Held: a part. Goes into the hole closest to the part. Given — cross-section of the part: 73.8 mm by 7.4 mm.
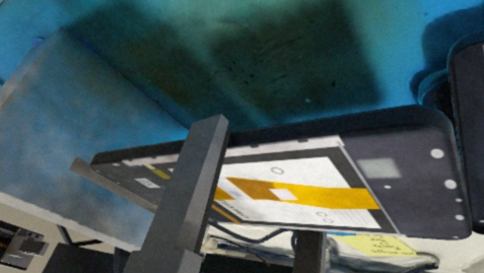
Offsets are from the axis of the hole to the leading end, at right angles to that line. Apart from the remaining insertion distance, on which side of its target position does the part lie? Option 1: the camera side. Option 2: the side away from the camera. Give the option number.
1

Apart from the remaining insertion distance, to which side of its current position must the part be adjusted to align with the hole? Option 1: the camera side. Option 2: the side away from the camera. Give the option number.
2

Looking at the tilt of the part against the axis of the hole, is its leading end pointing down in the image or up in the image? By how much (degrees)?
0°
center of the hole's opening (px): (127, 192)
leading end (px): (142, 191)
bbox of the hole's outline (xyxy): [68, 156, 172, 220]
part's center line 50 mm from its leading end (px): (200, 190)
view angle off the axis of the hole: 30°
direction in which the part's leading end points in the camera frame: [-0.81, 0.03, 0.59]
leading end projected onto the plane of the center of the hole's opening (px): (120, 191)
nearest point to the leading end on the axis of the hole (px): (149, 192)
